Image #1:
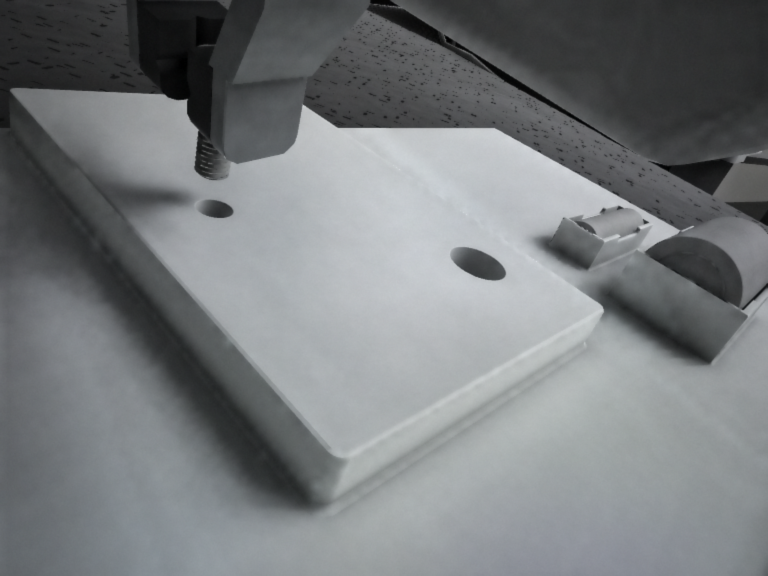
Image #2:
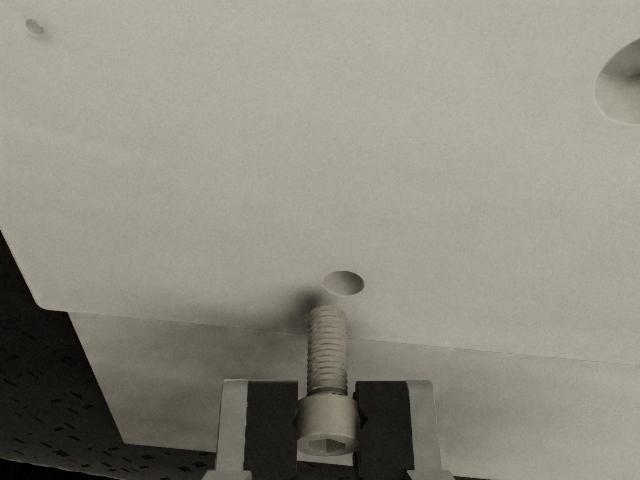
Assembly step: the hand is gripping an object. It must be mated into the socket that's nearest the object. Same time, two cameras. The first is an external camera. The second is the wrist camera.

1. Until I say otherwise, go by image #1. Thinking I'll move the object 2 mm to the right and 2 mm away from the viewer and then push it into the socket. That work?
Not yet. That move goes the wrong way. Tilt the object's tail end 6° away from the viewer, pivoting on its leading end. Shift the object 2 mm to the right and 2 mm toward the viewer. Then guide it straight in.
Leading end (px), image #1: [211, 171]
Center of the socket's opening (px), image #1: [214, 208]
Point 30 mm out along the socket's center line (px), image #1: [233, 89]
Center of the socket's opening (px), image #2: [343, 284]
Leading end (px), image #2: [327, 315]
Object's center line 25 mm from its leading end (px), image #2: [327, 429]
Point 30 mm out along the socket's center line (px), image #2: [334, 408]
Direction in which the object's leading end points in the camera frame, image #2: [0.01, -0.81, 0.59]
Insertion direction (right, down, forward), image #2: [0.08, -0.75, 0.65]
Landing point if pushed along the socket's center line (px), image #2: [330, 283]
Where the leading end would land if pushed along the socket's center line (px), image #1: [207, 202]
